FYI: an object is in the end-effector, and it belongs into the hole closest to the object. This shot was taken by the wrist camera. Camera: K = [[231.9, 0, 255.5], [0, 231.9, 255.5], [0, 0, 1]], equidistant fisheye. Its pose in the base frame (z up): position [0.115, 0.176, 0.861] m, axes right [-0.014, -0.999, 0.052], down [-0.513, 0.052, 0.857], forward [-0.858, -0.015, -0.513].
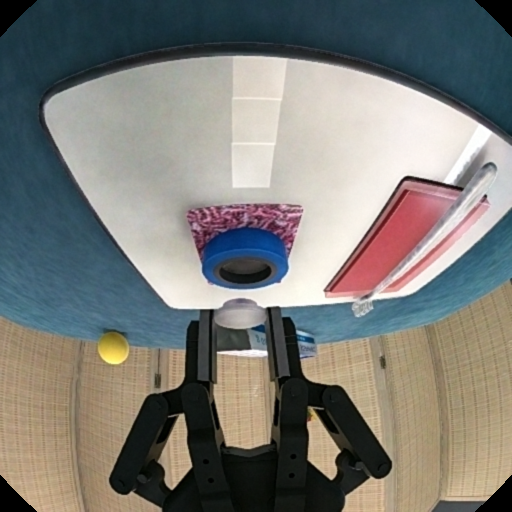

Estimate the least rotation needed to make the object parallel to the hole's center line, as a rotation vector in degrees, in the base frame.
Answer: [-1, -6, 0]

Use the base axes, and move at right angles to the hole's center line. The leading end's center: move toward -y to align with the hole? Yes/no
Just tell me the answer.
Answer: Yes

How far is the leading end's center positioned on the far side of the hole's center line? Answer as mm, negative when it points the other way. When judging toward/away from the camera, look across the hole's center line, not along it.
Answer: 3.0

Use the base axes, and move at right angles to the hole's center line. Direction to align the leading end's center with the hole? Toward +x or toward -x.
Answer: +x

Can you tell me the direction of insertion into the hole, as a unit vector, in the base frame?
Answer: [0.00, 0.00, -1.00]

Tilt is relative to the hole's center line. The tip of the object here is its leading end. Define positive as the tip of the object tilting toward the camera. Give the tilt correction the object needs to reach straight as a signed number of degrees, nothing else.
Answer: 6

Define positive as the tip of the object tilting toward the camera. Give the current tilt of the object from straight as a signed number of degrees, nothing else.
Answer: -6

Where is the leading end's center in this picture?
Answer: (240, 305)

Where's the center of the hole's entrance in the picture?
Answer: (245, 273)

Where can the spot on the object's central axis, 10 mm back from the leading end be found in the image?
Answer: (240, 322)

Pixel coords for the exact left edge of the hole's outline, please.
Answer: (219, 273)

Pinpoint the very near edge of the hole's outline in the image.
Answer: (245, 259)

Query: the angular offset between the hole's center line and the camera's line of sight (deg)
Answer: 63

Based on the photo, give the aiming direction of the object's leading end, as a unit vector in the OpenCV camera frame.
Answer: [-0.07, -0.80, 0.60]

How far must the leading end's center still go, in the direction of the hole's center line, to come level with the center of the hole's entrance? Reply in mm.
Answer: 18.8 mm

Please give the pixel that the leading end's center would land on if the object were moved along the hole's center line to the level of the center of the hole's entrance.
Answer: (239, 275)

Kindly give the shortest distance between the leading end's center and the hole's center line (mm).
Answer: 4.7
